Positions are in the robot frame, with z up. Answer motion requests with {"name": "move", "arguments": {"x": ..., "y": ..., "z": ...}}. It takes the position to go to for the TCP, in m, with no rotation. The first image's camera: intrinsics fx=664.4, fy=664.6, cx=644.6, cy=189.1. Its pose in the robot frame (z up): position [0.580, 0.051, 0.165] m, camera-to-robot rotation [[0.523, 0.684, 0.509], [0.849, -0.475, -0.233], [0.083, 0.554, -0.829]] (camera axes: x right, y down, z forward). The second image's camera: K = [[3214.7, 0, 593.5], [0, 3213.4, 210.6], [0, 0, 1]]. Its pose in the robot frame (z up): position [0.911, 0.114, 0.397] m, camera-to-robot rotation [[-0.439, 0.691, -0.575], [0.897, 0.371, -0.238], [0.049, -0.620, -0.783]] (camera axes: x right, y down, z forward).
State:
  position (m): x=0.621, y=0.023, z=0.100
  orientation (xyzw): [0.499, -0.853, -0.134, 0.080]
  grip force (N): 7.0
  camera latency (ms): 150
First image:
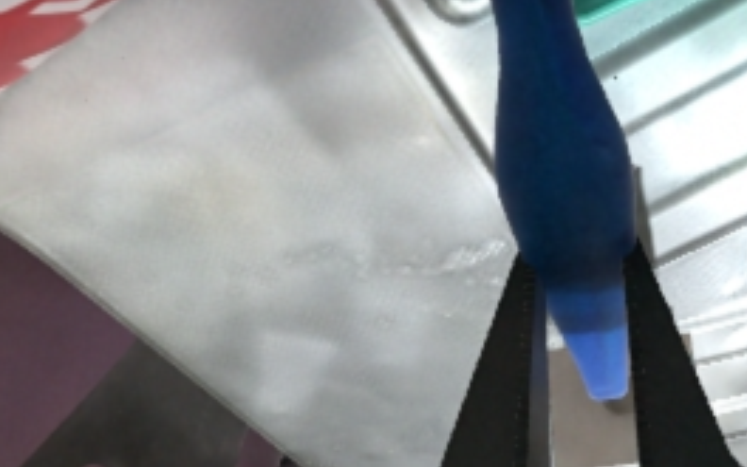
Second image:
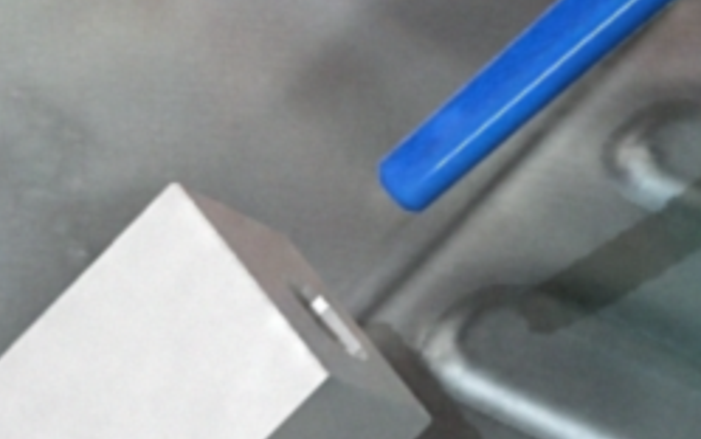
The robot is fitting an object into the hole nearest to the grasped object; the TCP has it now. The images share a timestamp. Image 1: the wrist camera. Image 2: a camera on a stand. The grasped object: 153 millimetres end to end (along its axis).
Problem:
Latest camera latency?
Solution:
150 ms
